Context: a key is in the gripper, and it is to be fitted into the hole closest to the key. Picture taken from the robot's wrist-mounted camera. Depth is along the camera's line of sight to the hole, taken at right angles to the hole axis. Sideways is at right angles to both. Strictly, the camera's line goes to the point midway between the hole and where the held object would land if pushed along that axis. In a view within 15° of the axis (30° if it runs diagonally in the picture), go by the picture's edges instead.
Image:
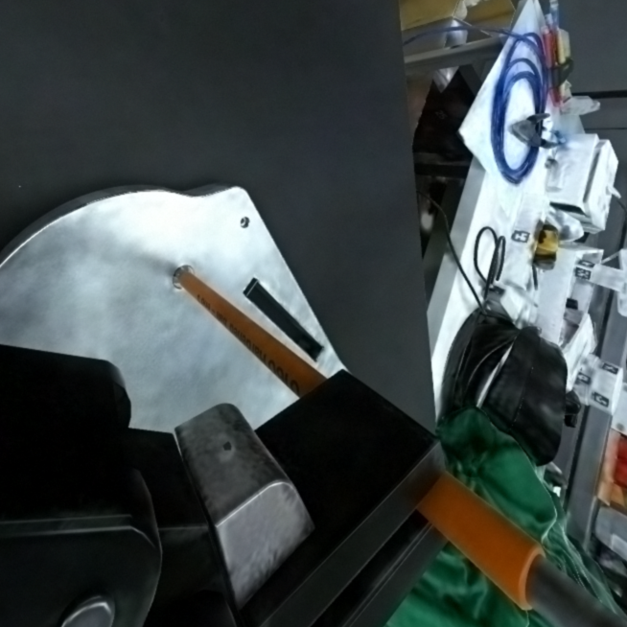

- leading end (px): (179, 273)
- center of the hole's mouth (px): (183, 277)
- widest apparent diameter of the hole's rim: 24 px
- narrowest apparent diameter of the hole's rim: 19 px
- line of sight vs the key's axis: 26°

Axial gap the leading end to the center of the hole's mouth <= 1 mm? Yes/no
yes
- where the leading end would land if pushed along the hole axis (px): (178, 272)
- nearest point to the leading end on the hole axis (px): (184, 277)

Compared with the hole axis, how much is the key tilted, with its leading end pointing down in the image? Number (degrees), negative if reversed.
0

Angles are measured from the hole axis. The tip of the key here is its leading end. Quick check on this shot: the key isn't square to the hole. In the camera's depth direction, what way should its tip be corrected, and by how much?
Toward the camera, 7°

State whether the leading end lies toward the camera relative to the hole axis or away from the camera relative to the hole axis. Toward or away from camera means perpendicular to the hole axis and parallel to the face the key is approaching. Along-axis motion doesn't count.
toward

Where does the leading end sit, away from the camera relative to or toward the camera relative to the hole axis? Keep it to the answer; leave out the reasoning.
toward
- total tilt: 7°
